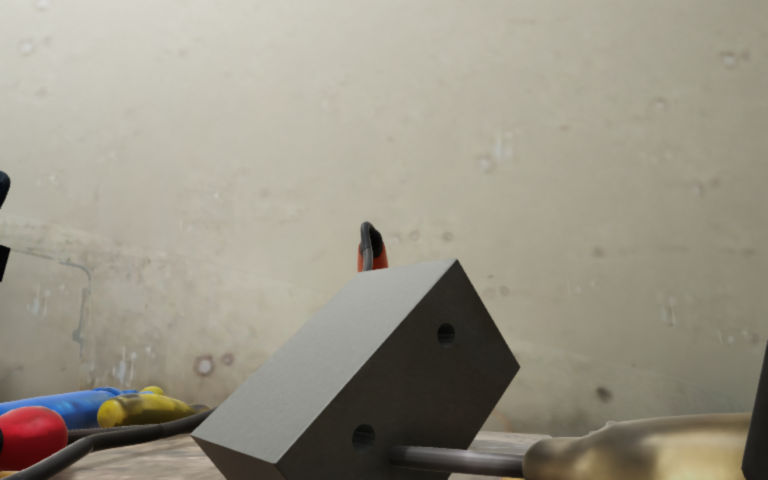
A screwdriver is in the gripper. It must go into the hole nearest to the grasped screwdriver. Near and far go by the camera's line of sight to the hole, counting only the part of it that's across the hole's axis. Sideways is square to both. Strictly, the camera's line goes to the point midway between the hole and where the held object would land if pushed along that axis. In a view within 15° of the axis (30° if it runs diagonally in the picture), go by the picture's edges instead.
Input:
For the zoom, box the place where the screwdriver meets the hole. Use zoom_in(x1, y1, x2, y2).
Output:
zoom_in(300, 280, 500, 480)
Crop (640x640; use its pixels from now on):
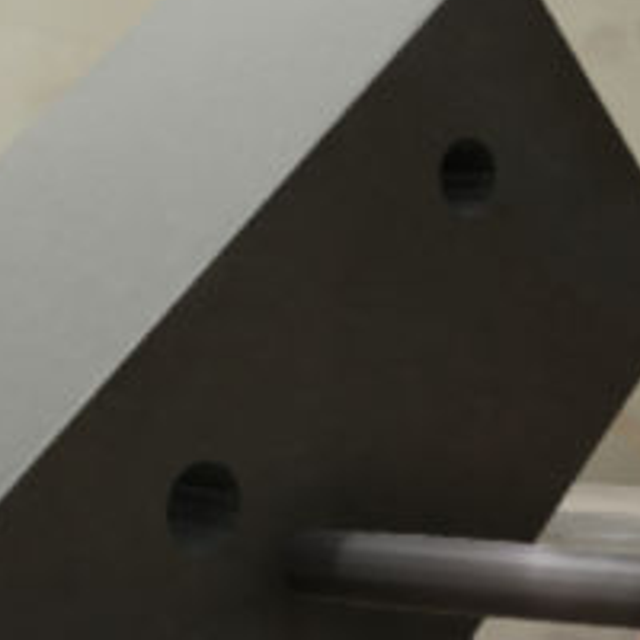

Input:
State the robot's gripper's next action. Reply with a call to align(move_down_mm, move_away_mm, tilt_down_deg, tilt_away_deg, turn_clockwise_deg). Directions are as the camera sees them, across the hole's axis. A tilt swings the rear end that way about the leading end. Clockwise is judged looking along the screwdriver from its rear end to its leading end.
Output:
align(-2.3, -8.7, 6, -3, 0)
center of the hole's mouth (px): (204, 506)
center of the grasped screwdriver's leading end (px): (296, 562)
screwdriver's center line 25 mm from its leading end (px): (574, 585)
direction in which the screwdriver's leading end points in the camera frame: [-0.68, 0.21, 0.70]
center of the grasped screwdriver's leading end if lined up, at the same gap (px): (211, 507)
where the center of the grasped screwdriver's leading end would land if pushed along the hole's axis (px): (289, 561)
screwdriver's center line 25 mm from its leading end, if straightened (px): (556, 626)
